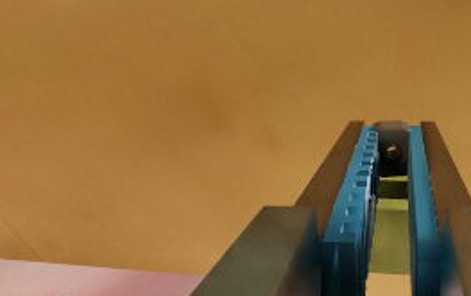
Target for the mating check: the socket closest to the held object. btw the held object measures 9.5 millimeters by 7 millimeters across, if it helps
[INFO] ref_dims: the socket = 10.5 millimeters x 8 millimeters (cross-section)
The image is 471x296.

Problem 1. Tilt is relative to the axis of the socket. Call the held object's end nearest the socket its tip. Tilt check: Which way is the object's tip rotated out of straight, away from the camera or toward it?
The tip is rotated 13° toward the camera.
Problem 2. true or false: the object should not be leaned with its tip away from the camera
false
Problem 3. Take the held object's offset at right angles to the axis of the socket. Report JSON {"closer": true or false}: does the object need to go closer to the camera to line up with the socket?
{"closer": false}
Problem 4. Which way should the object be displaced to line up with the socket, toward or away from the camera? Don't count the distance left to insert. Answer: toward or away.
away
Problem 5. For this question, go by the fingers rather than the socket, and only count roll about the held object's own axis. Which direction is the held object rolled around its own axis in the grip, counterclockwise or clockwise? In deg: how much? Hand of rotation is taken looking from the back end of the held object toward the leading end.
counterclockwise, 8 deg
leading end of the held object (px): [391, 171]
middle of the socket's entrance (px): [390, 189]
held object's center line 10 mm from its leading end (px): [391, 134]
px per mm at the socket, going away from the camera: 2.4
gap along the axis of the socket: 12 mm
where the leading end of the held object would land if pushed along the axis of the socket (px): [391, 205]
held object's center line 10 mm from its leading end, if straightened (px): [392, 138]
